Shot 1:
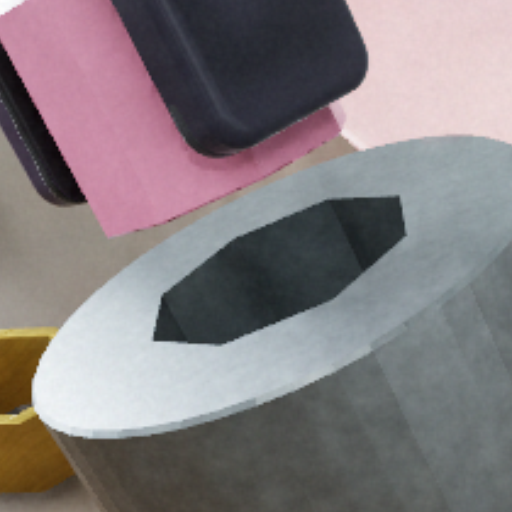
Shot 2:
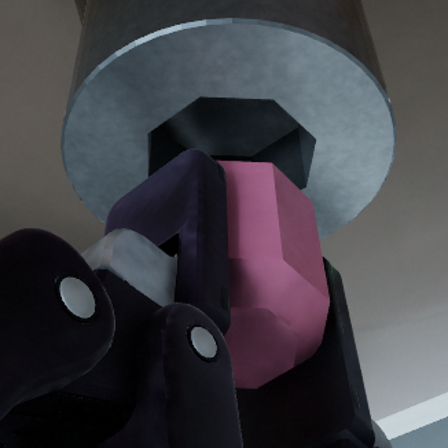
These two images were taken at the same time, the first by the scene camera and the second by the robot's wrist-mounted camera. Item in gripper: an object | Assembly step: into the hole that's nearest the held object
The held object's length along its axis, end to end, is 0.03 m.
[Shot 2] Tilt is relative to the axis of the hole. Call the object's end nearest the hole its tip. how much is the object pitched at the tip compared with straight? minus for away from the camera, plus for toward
-10°

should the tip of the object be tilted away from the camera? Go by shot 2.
no

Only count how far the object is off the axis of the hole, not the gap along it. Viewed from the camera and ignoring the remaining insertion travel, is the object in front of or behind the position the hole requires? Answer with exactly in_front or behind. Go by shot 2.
behind
